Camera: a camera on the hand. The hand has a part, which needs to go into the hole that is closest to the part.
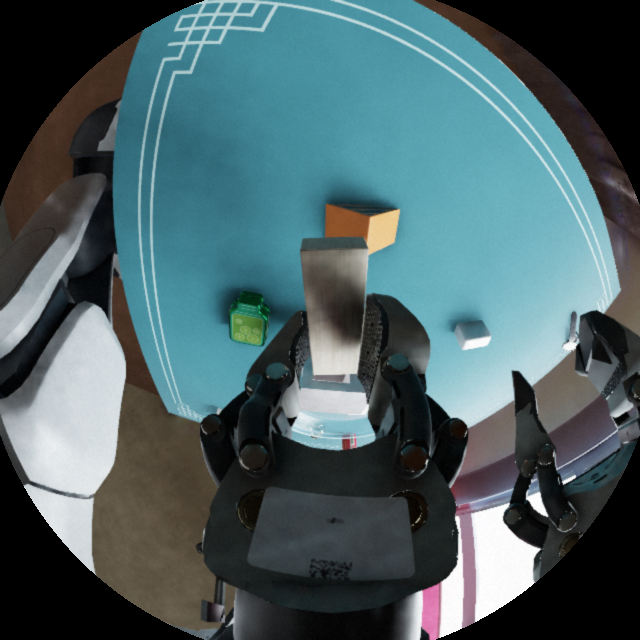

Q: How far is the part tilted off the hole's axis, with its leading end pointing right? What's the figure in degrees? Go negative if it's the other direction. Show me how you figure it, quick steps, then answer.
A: Leading end at x=334, y=366
50 mm back along its center line: x=334, y=311
If it were straight, that would be at x=353, y=314
The difference has a component of 18.4 px left
At about 1.82 px/mm, that's 18.4 / 1.82 = 10.1 mm
Its tail end leans asin(10.1 / 50) = 12° that way, so its leading end points right
Final answer: 12

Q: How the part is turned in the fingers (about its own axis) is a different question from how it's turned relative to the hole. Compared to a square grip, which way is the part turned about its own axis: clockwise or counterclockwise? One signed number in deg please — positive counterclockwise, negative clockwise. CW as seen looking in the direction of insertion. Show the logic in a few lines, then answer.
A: Across its leading end, its midline runs from x=313, y=367 to x=355, y=365
Square in the fingers, that would run from x=313, y=366 to x=355, y=366
So it's rolled about 2° counterclockwise
Final answer: 2

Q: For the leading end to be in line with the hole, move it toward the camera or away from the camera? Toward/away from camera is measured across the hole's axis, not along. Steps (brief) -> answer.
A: Leading end at x=334, y=366, hole at x=331, y=373
Gap along the axis ≈ 25.9 mm
Pushed straight in, it lands at x=328, y=384
Its miss has a component of 11.6 px toward the camera
Scale that way ≈ 1.03 px/mm
Offset = 11.6 / 1.03 = 11.3 mm
Final answer: away

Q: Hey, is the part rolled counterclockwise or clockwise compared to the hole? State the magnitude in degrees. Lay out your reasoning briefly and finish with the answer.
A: Across its leading end, its midline runs from x=313, y=367 to x=355, y=365
Matched to the hole, that would run from x=313, y=366 to x=355, y=365
So it's rolled about 1° counterclockwise
Final answer: counterclockwise, 1°

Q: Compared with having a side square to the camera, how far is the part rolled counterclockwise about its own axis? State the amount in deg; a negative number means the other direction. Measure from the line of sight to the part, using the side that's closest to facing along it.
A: 2
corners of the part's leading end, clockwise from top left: x=313, y=358, x=354, y=357, x=356, y=374, x=313, y=375
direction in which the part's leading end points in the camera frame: [0.05, 0.75, 0.66]
